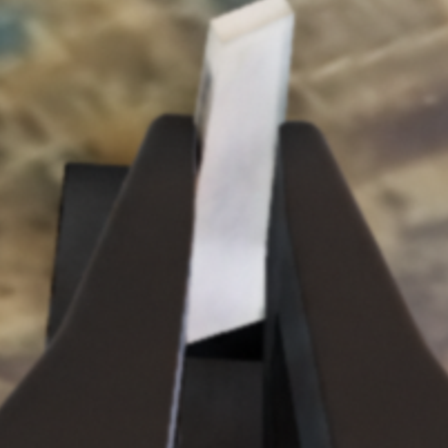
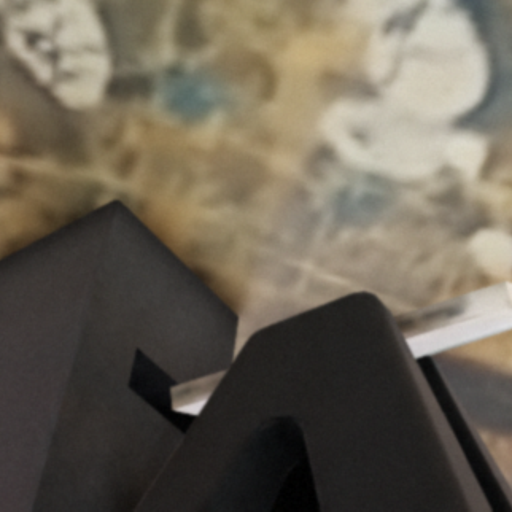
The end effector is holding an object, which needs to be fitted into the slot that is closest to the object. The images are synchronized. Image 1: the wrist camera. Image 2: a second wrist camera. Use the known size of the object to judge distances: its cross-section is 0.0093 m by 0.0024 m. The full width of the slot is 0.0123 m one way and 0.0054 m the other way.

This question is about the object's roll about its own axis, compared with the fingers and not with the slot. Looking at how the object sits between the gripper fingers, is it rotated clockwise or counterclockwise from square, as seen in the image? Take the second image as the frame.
Counterclockwise
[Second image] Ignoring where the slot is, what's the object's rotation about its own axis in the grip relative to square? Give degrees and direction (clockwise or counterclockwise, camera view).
24° counterclockwise
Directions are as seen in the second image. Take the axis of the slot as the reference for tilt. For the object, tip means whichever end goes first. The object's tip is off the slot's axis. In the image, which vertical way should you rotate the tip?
Down
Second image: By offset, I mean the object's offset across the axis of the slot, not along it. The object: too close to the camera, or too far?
Too close
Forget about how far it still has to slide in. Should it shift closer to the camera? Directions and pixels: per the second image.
No
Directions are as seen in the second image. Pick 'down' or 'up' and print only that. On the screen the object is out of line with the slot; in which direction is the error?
down
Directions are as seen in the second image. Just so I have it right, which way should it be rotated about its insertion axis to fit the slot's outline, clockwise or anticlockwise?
Clockwise
